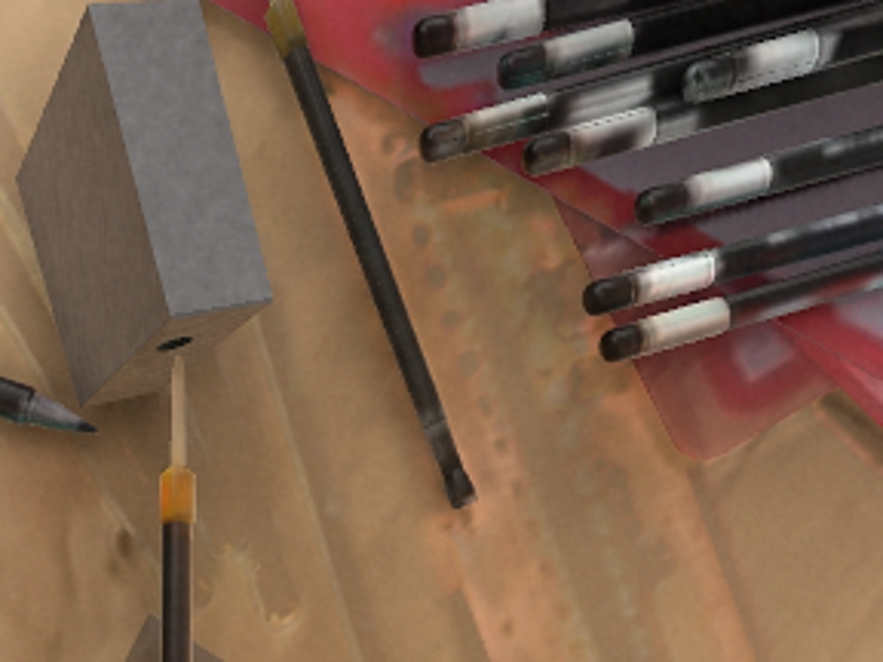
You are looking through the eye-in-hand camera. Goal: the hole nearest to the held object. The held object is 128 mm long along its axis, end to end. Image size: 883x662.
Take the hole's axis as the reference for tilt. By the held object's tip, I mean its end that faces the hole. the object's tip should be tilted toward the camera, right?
yes

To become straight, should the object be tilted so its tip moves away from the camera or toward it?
It should be tilted so its tip moves toward the camera.
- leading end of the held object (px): (178, 355)
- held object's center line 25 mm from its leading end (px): (177, 495)

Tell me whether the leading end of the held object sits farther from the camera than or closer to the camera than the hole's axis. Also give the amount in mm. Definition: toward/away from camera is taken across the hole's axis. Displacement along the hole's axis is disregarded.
Unclear from this view: somewhere between 8.0 mm closer and 3.0 mm farther. A closer look or another angle would help.

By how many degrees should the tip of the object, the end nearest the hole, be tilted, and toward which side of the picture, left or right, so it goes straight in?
16° to the left

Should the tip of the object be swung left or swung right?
It should be swung left.
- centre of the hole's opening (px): (174, 344)
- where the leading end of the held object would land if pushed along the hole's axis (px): (175, 343)
